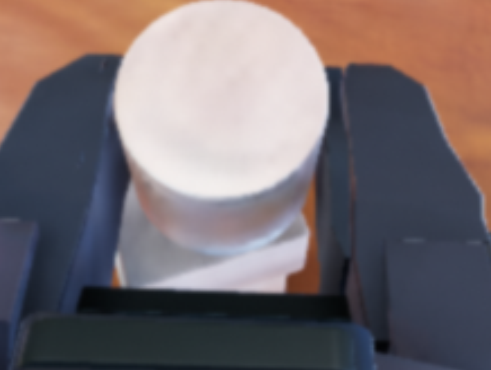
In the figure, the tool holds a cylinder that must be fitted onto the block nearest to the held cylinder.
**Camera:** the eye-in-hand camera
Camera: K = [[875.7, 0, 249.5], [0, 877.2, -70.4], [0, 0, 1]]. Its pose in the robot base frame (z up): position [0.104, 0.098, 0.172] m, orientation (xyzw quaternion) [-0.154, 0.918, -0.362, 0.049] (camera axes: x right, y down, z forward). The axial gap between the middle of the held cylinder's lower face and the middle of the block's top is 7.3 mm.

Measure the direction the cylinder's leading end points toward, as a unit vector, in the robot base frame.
[0.05, -0.14, -0.99]
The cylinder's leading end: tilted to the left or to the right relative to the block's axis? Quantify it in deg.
1° right
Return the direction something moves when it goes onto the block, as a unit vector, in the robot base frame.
[0.00, 0.00, -1.00]
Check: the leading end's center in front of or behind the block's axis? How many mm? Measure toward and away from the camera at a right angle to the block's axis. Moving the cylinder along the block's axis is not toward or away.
0 mm
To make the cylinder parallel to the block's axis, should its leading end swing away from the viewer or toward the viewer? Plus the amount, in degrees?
9° toward
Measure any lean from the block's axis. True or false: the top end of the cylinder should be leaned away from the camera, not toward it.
True
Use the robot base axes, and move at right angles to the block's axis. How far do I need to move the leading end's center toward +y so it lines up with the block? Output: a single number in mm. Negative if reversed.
1
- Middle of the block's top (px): (197, 182)
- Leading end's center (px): (222, 163)
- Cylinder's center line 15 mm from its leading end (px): (222, 130)
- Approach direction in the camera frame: [-0.02, 0.68, 0.73]
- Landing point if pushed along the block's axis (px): (222, 184)
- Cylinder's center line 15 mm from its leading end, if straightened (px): (222, 116)
